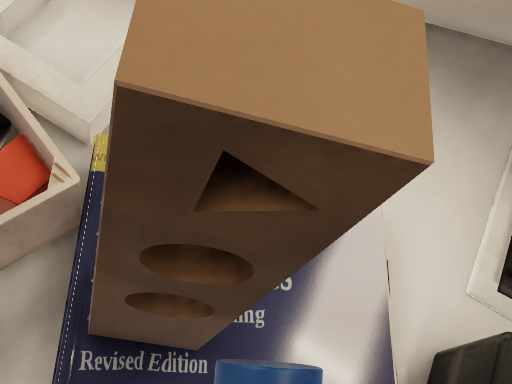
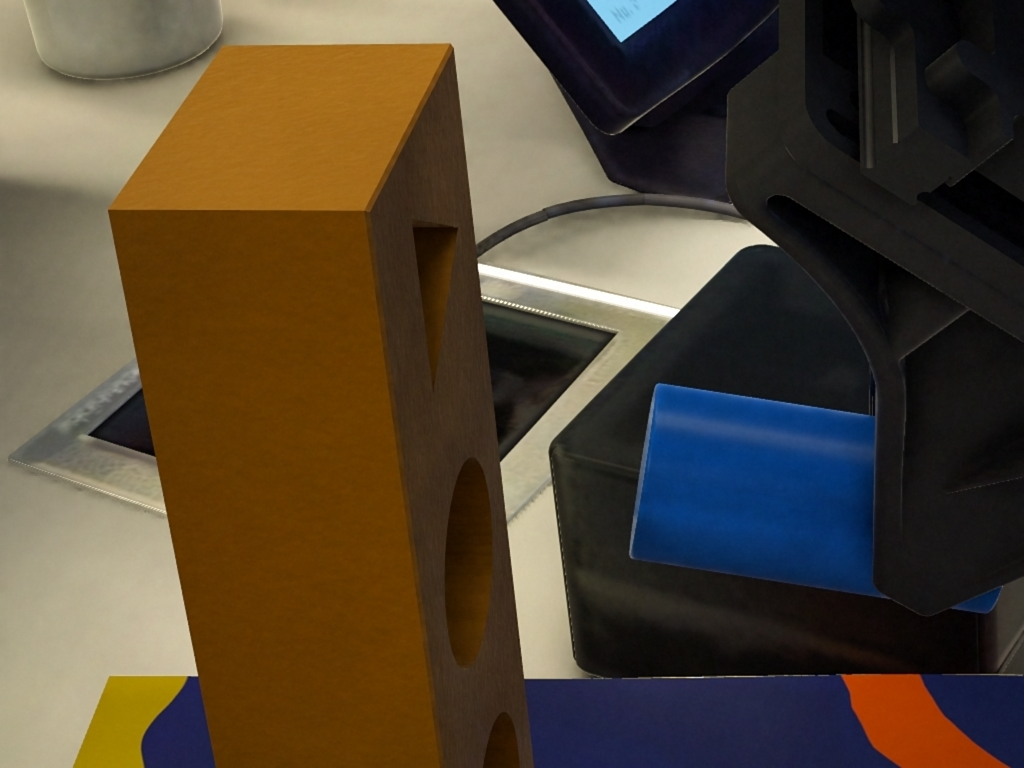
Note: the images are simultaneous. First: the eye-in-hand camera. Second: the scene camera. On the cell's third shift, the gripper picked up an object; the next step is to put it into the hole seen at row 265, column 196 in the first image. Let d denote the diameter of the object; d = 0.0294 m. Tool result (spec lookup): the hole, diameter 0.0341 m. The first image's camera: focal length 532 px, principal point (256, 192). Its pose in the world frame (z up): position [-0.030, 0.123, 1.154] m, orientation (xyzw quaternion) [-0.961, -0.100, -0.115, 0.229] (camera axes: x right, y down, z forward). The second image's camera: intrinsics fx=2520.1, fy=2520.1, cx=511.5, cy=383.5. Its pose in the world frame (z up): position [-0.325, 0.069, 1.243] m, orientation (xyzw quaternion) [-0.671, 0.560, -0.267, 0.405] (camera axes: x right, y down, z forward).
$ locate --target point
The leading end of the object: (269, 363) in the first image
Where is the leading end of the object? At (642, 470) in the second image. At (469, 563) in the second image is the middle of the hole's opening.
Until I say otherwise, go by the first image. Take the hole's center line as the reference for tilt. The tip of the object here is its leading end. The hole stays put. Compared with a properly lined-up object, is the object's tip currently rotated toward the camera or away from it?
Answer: The tip is rotated 13° toward the camera.

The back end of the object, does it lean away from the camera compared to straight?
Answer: Yes
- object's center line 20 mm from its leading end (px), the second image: (762, 488)
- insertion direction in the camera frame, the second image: [-0.98, -0.02, 0.21]
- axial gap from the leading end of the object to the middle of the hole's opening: 24.9 mm

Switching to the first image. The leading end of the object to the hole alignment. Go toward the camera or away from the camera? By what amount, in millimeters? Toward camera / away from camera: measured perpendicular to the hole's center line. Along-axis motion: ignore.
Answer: 2.1 mm toward

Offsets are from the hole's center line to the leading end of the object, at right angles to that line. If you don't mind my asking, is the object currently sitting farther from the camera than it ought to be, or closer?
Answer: farther
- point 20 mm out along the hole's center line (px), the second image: (592, 567)
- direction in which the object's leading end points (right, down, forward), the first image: [0.07, -0.97, 0.25]
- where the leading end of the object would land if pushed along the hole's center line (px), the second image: (495, 466)
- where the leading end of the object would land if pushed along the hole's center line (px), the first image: (276, 277)

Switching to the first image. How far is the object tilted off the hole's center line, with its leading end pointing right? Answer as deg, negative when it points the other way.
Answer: -2

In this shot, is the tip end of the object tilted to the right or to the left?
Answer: It's tilted to the left.
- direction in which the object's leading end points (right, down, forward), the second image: [-0.99, -0.15, 0.03]
